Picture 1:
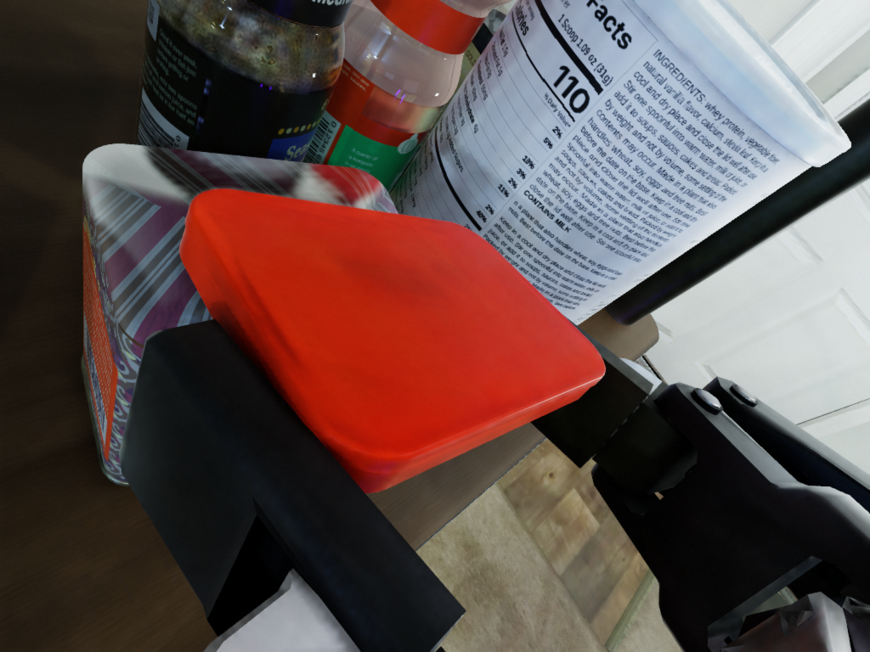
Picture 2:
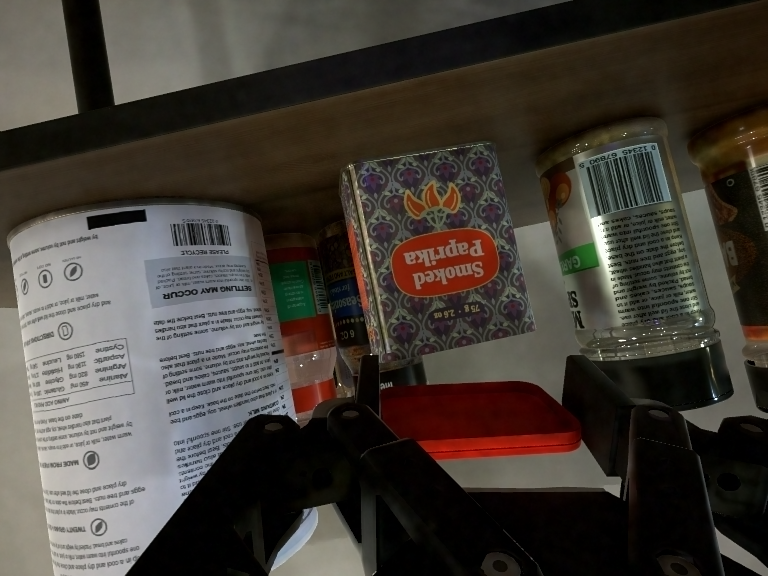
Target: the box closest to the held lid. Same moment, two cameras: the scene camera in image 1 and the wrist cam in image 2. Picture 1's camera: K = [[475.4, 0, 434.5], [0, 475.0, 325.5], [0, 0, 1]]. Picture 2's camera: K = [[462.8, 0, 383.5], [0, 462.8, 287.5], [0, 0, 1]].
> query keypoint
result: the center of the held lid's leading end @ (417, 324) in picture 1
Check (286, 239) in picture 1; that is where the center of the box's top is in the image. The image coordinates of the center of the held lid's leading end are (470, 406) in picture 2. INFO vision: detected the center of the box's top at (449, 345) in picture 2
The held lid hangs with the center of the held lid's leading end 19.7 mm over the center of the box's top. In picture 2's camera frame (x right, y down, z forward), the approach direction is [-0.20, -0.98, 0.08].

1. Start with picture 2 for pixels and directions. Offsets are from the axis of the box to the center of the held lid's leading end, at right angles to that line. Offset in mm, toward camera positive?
32 mm

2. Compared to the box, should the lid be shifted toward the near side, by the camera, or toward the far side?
Toward the far side, 32 mm.

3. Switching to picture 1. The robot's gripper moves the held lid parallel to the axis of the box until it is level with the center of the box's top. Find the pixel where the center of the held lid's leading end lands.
(366, 376)

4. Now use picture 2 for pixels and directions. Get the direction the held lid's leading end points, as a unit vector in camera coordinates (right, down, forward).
[-0.01, -0.99, -0.16]

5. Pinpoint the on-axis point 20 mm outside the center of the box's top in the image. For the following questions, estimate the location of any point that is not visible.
(460, 392)

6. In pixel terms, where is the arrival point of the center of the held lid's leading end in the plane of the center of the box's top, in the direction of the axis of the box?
(458, 349)

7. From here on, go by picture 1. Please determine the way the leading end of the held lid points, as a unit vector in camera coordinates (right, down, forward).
[-0.50, 0.72, 0.49]

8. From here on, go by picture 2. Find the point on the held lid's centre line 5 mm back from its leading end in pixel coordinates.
(470, 419)

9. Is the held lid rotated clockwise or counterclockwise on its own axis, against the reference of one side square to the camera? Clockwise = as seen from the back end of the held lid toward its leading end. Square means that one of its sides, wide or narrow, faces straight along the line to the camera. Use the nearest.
clockwise

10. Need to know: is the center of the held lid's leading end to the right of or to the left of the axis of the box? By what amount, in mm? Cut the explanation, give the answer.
3 mm right

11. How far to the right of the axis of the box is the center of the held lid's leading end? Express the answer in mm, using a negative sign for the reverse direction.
+3

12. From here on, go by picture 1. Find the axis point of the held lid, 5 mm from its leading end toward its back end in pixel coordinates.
(433, 301)

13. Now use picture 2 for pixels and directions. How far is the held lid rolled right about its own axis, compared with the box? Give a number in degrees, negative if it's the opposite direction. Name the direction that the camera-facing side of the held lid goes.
-2

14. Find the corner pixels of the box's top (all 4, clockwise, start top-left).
(372, 358), (502, 330), (543, 329), (380, 363)

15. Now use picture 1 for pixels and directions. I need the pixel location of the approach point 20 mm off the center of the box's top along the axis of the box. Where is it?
(321, 168)

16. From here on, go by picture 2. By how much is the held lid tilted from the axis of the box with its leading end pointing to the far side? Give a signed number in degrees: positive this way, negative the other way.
-13

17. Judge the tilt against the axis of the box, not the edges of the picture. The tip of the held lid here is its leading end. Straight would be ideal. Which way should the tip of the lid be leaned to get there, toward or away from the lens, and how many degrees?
Away from the lens, 13°

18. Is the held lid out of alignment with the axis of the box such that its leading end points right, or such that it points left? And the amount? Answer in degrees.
12° right

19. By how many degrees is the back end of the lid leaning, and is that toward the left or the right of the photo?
12°, toward the left.

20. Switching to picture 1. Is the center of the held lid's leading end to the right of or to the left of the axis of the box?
right

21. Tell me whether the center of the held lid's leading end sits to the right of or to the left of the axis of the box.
right
